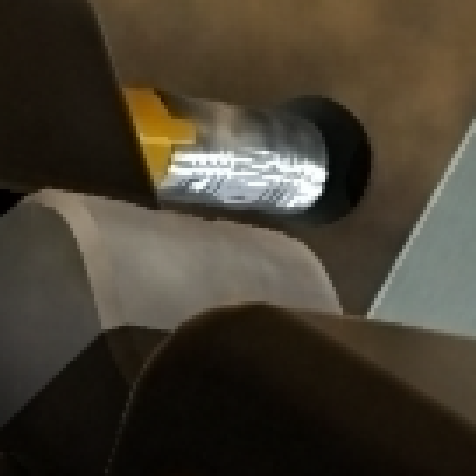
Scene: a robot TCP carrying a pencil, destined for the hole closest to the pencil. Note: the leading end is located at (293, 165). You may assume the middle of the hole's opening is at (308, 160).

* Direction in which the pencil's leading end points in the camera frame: [0.80, 0.16, 0.58]
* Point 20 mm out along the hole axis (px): (184, 136)
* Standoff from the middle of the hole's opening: 4 mm
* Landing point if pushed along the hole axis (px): (313, 169)
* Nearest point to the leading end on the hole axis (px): (289, 156)

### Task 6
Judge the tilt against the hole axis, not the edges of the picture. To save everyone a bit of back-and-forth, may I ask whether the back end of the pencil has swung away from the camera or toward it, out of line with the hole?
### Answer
Away

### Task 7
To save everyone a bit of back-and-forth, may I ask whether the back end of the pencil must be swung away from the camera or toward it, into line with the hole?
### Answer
Toward
